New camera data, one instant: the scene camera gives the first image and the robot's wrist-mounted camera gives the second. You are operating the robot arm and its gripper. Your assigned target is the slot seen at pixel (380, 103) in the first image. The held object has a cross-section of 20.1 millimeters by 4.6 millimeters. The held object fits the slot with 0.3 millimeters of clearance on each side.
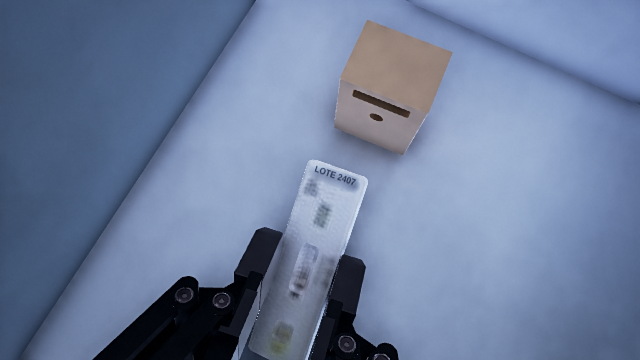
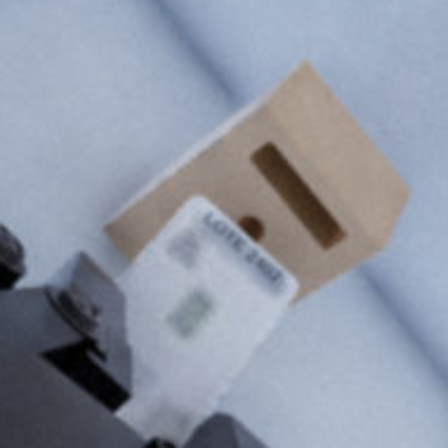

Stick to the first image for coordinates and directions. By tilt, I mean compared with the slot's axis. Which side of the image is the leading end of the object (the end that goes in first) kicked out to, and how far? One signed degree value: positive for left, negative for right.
5°
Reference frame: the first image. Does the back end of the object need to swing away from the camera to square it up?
No
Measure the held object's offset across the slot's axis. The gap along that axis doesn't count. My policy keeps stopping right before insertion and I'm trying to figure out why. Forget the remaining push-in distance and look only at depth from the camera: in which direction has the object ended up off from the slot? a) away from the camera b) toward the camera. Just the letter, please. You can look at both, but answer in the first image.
b
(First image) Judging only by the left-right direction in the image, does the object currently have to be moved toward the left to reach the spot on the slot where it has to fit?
No
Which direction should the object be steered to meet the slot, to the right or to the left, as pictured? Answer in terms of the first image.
It should be steered to the right.
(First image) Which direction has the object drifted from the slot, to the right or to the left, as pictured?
It has drifted to the left.
